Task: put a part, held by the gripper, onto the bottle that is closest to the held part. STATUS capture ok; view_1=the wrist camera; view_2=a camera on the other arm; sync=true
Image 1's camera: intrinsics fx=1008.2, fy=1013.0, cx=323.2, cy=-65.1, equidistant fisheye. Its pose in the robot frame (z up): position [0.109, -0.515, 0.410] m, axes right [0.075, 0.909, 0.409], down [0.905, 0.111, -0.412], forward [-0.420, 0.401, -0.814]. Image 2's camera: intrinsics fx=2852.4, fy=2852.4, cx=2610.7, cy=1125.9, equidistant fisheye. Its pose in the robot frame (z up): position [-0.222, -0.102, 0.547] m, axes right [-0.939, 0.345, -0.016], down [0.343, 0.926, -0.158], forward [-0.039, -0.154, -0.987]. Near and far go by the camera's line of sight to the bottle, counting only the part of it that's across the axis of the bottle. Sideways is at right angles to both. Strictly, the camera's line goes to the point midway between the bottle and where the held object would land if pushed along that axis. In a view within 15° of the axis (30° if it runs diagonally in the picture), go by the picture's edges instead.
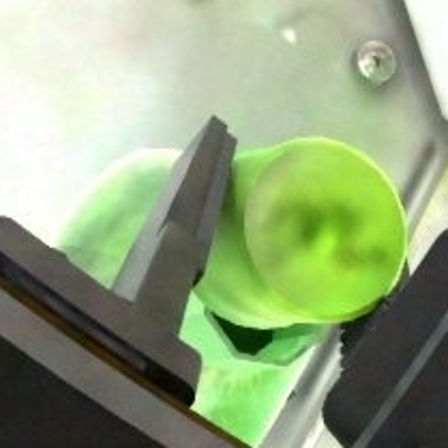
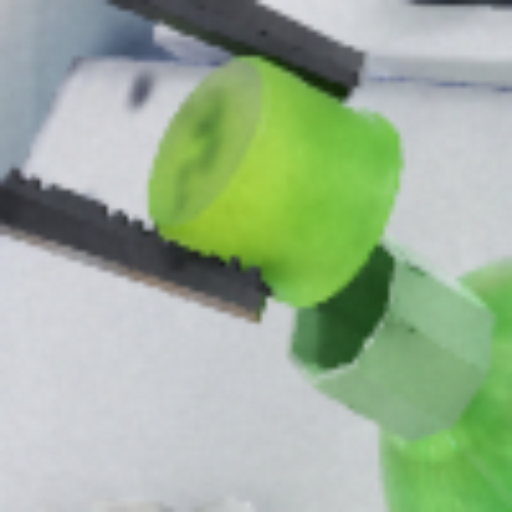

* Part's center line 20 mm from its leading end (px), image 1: [296, 225]
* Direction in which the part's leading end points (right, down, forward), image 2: [0.04, 0.16, 0.99]
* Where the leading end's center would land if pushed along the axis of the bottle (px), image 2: [384, 244]
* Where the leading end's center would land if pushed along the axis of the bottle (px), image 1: [234, 248]
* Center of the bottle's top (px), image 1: [270, 298]

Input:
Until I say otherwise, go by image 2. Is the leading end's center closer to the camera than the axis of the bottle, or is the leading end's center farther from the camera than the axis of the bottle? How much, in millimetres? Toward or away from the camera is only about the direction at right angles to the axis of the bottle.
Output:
2 mm closer

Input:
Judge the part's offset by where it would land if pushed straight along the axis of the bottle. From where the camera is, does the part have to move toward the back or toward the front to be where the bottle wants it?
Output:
back
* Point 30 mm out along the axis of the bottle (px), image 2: [236, 240]
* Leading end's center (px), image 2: [334, 211]

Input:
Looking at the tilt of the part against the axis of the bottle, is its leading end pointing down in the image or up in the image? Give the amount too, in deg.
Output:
0.6° up
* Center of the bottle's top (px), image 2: [342, 305]
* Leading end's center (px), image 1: [258, 238]
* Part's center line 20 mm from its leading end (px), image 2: [262, 165]
